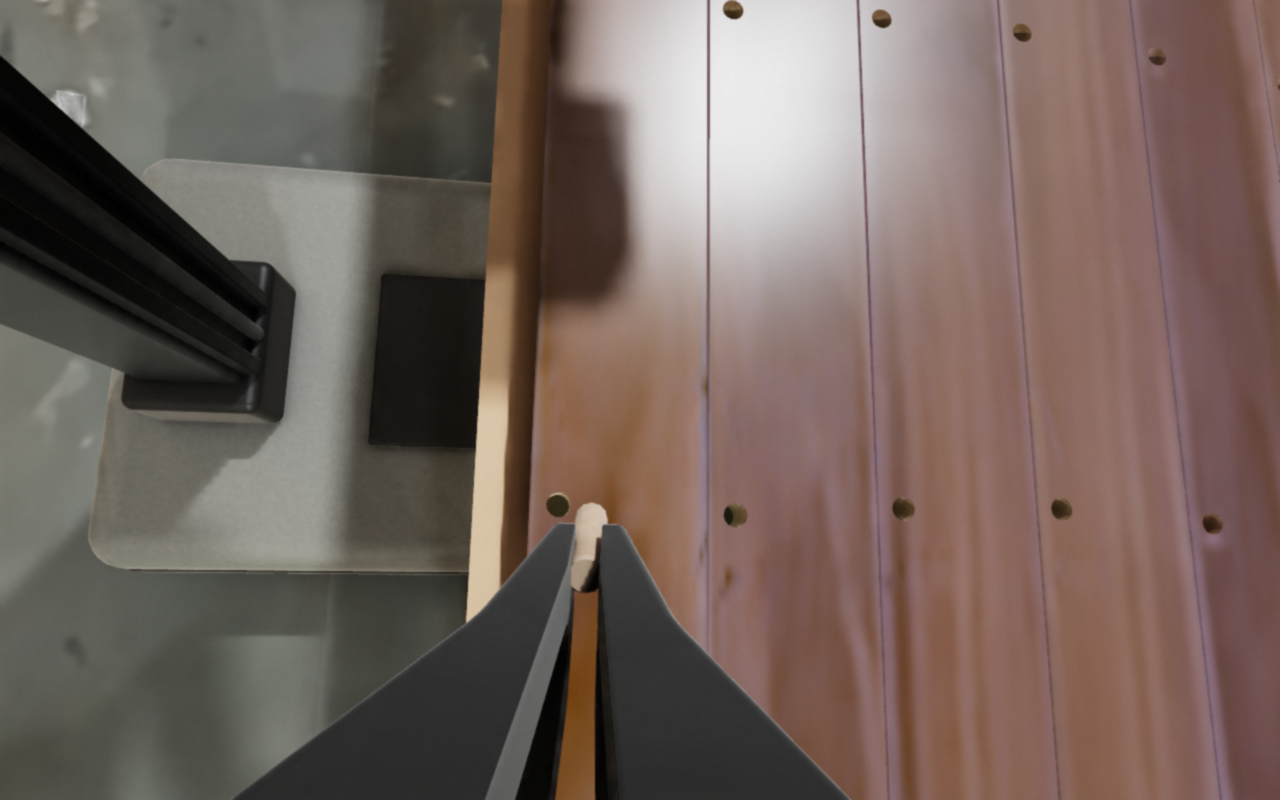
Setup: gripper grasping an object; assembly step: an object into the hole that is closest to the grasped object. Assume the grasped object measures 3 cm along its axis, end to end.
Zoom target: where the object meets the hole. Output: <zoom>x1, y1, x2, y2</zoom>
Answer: <zoom>500, 450, 660, 610</zoom>
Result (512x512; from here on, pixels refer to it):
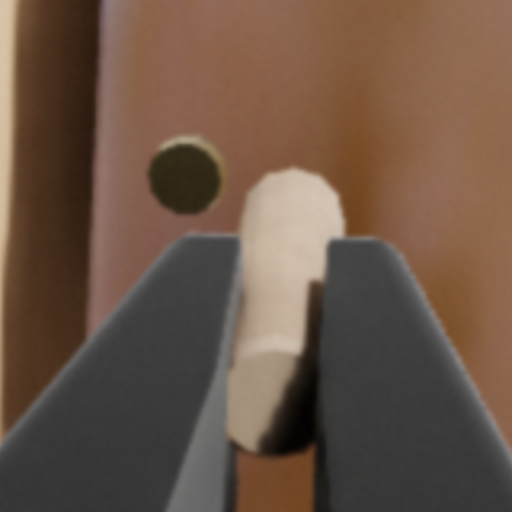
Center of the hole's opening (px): (188, 174)
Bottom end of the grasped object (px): (292, 215)
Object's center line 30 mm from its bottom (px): (273, 403)
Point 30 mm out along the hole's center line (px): (205, 154)
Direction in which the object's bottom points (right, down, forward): [-0.04, -0.11, 0.99]
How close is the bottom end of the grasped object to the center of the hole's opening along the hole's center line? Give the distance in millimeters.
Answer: Unclear when looking along the axis: about 20 to 38 mm. A side view would help.
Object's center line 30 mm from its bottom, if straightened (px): (343, 200)
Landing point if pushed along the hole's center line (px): (259, 224)
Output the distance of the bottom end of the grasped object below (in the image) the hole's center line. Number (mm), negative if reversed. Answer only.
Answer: +3.4
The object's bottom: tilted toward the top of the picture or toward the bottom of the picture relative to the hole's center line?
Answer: Up
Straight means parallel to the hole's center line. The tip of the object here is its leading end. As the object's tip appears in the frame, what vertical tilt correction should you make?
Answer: Tip tilted down
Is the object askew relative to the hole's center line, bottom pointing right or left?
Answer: Right
